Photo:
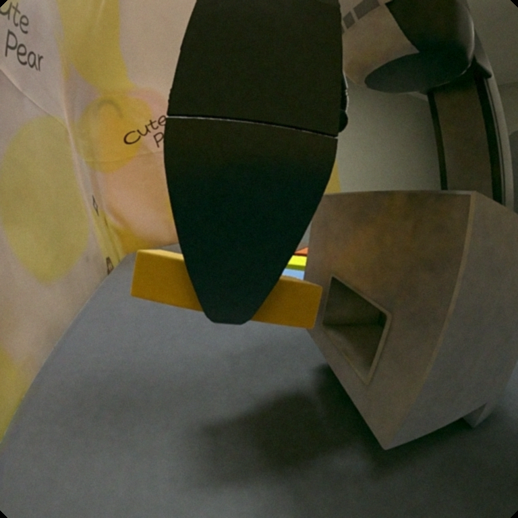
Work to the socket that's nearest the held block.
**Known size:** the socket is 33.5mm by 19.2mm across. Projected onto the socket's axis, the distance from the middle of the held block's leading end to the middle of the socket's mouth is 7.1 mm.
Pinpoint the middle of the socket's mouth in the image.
(347, 321)
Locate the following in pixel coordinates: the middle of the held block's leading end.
(304, 300)
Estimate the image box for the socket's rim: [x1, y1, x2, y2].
[321, 275, 387, 380]
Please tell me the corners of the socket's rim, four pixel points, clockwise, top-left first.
(331, 275), (387, 315), (365, 380), (321, 325)
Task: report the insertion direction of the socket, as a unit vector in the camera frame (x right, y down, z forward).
[0.98, 0.08, 0.16]
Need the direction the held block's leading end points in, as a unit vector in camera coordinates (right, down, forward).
[0.97, 0.20, 0.16]
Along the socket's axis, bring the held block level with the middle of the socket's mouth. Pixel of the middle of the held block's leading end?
(321, 300)
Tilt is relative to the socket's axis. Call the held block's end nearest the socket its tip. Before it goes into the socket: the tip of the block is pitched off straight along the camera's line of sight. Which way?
Away from the lens
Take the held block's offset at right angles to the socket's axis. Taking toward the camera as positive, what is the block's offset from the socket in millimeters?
-20.1 mm
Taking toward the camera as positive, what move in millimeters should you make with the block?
20.1 mm
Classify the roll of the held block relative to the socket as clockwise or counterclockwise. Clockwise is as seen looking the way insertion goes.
counterclockwise
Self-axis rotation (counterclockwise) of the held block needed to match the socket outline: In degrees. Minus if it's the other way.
-11
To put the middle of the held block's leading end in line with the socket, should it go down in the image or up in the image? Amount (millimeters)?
down, 7.0 mm
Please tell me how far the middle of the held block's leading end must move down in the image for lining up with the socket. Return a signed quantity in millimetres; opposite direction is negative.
7.0
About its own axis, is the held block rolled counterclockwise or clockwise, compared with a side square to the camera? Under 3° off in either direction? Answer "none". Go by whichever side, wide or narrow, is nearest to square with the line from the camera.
clockwise
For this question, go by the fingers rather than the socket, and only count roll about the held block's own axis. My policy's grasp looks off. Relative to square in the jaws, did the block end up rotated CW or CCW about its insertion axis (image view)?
CCW
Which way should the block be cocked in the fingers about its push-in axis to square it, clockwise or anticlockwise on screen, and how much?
clockwise, 14°
